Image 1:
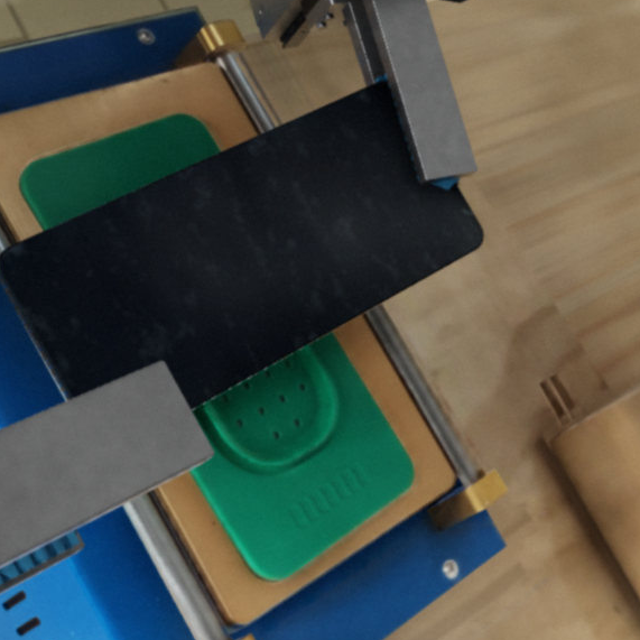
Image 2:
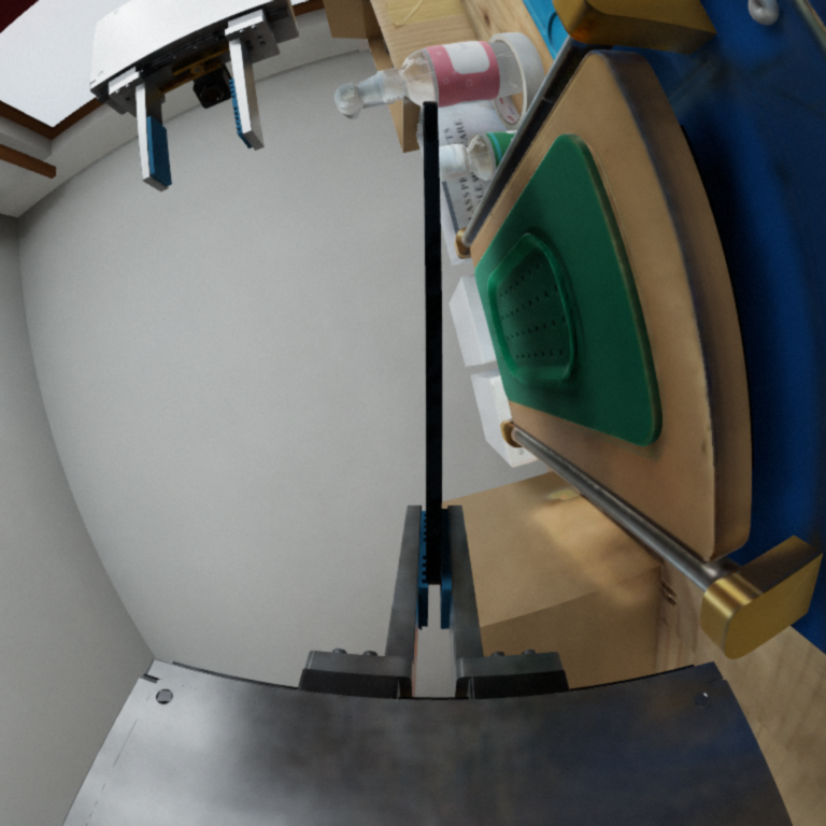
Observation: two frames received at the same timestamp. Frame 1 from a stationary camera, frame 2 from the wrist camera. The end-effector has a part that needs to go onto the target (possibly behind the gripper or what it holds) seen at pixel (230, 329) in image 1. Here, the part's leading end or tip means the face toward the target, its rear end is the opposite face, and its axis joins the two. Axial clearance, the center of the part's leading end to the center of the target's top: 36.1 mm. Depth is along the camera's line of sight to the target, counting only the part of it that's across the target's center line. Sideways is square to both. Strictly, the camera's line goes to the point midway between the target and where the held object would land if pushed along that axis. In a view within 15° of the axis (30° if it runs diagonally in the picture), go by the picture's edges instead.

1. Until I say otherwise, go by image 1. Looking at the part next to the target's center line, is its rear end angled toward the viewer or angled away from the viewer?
Toward
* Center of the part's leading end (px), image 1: (259, 251)
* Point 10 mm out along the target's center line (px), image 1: (243, 318)
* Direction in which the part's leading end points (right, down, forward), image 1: [-0.48, 0.32, 0.82]
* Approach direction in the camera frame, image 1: [-0.62, 0.45, 0.64]
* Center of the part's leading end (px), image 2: (439, 340)
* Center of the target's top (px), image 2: (519, 318)
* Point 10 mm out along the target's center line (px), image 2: (496, 324)
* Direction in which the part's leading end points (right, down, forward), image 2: [1.00, 0.00, -0.05]
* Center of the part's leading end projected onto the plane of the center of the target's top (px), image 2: (530, 318)
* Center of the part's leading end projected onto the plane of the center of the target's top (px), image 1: (211, 292)
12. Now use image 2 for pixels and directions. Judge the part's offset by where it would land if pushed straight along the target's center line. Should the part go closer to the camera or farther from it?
Farther
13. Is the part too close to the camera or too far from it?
Too close
